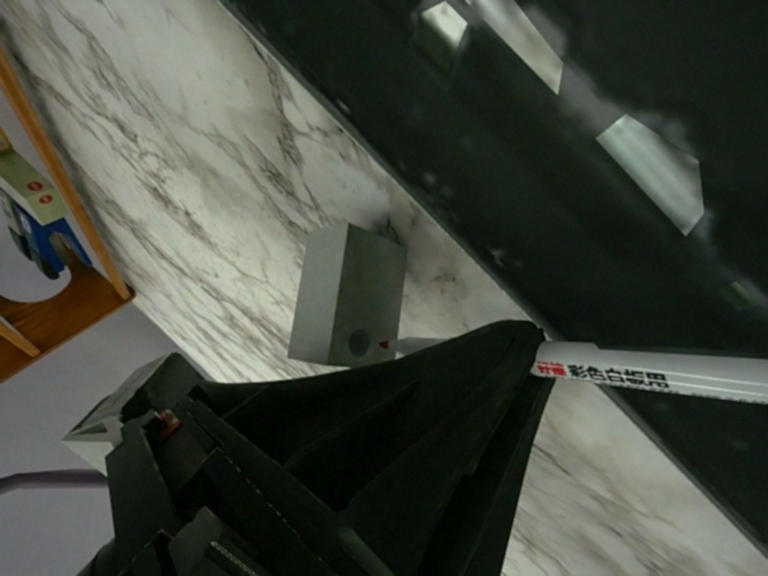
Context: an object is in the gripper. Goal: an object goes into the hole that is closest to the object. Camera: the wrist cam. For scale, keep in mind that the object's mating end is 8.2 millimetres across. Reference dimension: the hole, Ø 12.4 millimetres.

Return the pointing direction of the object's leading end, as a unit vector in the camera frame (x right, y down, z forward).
[-0.72, 0.05, 0.69]
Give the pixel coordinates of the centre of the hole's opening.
[359, 342]
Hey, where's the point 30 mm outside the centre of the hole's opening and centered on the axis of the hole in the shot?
[413, 349]
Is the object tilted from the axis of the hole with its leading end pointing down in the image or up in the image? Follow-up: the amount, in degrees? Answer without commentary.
down, 1°
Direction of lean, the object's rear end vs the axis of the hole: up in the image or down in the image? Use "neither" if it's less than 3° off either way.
neither
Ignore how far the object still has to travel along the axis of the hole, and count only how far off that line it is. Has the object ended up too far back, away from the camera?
Yes
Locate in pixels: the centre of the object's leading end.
[379, 344]
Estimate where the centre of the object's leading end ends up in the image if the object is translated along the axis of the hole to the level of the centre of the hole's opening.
[372, 343]
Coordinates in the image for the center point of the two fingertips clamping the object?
[499, 342]
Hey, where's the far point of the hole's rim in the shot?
[369, 344]
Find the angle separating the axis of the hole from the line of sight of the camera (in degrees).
42°
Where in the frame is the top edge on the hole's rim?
[361, 328]
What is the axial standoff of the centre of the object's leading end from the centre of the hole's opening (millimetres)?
4 mm
